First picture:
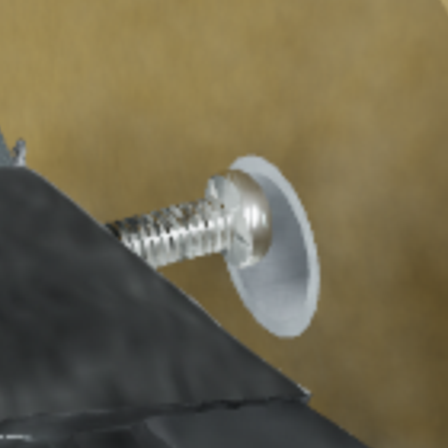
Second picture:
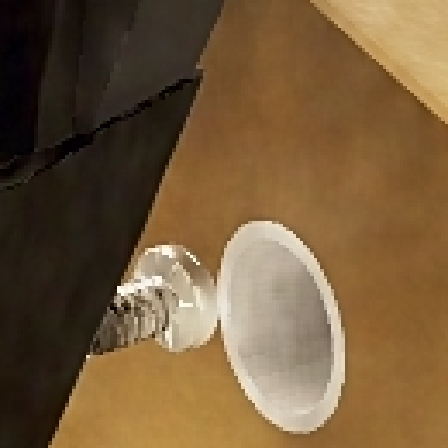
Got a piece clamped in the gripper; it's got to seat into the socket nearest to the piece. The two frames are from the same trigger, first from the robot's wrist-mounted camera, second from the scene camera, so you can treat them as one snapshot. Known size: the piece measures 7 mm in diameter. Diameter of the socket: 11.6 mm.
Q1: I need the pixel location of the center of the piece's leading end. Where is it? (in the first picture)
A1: (260, 211)
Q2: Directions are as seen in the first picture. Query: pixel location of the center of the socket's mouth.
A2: (266, 247)
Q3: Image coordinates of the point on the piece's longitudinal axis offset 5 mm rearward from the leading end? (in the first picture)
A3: (197, 228)
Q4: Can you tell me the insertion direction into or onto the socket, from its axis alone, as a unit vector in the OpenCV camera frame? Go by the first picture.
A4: [0.90, -0.22, 0.37]
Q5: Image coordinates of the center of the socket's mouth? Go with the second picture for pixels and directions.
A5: (280, 326)
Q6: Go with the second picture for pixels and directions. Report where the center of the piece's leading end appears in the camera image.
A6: (197, 289)
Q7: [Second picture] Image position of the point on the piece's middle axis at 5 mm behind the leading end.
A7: (136, 310)
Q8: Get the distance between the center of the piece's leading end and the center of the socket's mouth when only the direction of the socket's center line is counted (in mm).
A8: 3 mm
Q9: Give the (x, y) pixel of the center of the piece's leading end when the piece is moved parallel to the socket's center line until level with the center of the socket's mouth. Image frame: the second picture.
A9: (229, 281)
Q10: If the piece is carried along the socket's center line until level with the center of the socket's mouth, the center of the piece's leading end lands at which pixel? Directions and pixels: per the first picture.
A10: (290, 204)
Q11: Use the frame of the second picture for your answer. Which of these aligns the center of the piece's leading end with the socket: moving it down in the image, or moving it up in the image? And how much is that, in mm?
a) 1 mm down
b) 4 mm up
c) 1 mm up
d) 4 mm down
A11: d
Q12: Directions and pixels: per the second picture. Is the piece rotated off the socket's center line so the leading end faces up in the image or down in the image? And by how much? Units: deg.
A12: up, 4°
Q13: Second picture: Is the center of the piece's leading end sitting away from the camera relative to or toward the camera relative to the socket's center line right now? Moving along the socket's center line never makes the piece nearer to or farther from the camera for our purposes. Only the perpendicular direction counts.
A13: away
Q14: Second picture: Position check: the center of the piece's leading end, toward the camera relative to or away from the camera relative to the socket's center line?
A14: away
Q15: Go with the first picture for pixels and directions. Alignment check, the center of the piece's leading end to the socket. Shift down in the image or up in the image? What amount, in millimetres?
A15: down, 3 mm
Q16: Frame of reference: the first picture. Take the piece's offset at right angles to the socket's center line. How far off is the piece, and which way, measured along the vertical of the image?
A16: 3 mm toward the top
